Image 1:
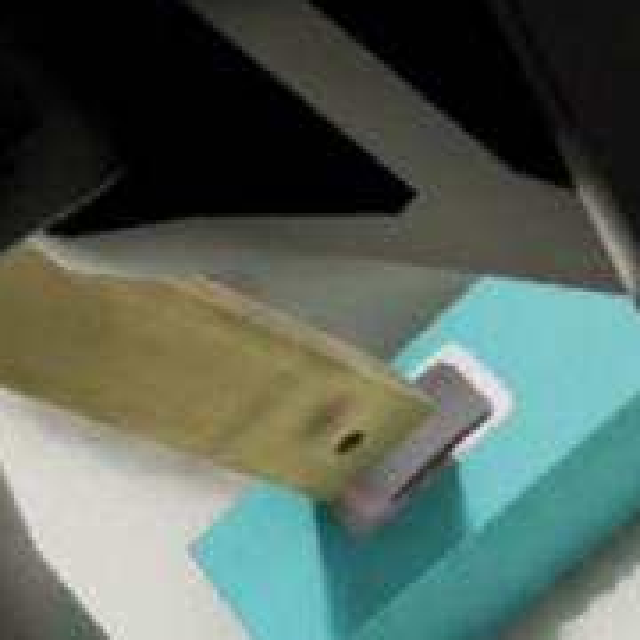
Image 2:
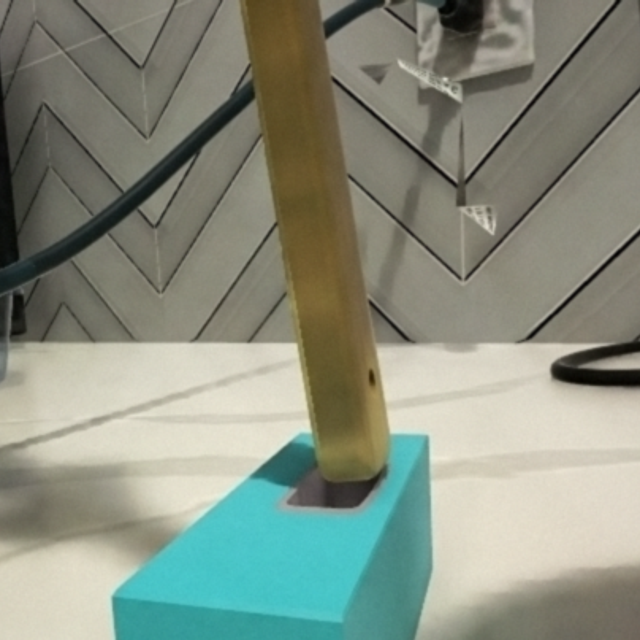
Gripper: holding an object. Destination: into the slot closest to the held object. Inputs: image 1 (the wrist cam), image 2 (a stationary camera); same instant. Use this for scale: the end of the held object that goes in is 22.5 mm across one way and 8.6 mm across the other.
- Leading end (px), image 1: (368, 438)
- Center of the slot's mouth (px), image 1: (404, 438)
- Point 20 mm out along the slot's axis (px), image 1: (339, 400)
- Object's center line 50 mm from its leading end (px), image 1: (215, 372)
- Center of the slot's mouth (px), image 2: (339, 483)
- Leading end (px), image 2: (361, 470)
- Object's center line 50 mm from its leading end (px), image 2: (313, 165)
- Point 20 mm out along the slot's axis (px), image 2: (333, 361)
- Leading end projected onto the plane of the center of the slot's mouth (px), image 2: (361, 477)
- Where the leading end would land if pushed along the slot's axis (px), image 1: (372, 440)
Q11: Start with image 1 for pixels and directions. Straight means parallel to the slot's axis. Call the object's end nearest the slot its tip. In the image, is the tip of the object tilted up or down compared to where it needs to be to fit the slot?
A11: up
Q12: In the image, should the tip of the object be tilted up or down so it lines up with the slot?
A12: down
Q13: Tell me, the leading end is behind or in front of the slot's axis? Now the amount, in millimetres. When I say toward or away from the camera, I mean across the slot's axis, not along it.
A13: Behind, 3.9 mm
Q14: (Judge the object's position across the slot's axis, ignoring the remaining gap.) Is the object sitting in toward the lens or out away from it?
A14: out
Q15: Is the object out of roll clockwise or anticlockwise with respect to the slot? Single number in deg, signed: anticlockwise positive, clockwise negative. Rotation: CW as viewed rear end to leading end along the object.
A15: 0
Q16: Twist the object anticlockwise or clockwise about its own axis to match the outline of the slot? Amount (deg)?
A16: 0°
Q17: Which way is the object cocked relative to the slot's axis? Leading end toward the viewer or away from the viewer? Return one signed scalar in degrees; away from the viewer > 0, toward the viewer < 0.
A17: 6
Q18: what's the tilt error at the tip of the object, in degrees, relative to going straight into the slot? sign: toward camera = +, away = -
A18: -6°
